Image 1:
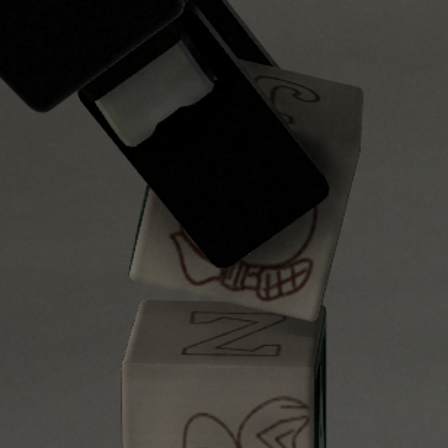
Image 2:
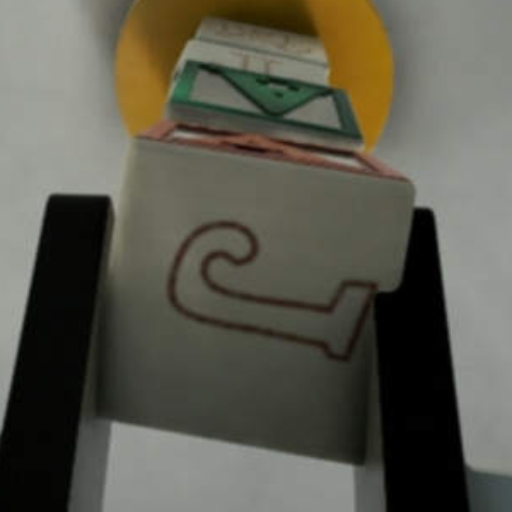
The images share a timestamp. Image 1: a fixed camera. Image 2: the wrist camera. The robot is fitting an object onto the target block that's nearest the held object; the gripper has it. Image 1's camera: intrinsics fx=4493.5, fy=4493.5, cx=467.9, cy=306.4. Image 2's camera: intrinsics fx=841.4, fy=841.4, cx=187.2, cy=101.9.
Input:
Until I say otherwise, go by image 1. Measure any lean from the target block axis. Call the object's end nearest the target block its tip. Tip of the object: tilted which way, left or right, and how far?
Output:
13° to the left

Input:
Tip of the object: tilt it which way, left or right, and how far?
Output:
13° to the right

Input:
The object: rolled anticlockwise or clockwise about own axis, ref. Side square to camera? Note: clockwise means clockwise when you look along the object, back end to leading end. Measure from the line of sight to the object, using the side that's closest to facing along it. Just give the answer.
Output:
anticlockwise

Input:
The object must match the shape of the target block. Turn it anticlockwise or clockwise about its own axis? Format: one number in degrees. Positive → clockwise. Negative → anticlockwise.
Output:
2

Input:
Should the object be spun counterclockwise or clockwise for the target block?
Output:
Clockwise
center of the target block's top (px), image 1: (225, 331)
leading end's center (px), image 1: (226, 270)
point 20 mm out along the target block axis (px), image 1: (224, 212)
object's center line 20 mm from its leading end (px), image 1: (254, 153)
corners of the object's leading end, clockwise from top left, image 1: (138, 217), (322, 259), (317, 325), (126, 281)
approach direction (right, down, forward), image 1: [-0.01, 0.94, 0.35]
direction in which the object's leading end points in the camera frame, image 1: [-0.24, 0.91, 0.33]
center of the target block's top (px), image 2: (245, 215)
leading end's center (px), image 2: (247, 243)
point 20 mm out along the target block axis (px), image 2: (241, 276)
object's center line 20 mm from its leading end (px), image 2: (248, 279)
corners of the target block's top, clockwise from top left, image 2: (163, 99), (368, 139), (322, 324), (131, 285)
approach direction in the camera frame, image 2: [0.09, -0.26, 0.96]
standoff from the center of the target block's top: 10.5 mm
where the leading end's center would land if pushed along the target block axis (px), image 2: (248, 214)
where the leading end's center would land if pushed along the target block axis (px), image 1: (226, 332)

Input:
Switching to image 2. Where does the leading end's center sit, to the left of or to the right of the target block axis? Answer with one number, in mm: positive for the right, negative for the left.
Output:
0.5

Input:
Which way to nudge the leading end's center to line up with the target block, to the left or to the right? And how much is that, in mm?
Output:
0.5 mm left
